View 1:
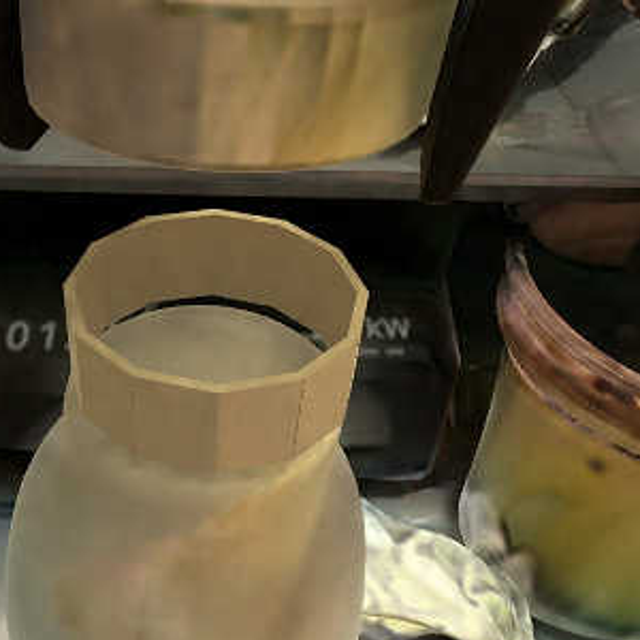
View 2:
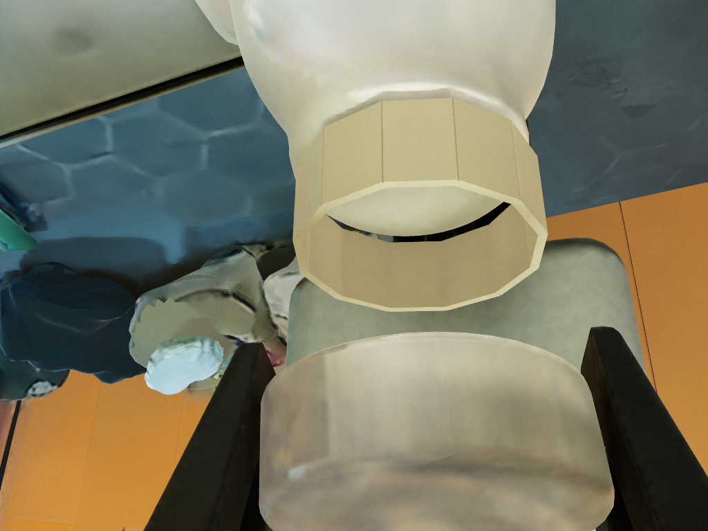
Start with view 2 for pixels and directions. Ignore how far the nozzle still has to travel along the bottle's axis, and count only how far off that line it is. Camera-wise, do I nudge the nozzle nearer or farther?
farther
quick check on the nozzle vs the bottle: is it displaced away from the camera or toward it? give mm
toward the camera, 2.7 mm
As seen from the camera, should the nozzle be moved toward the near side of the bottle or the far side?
far
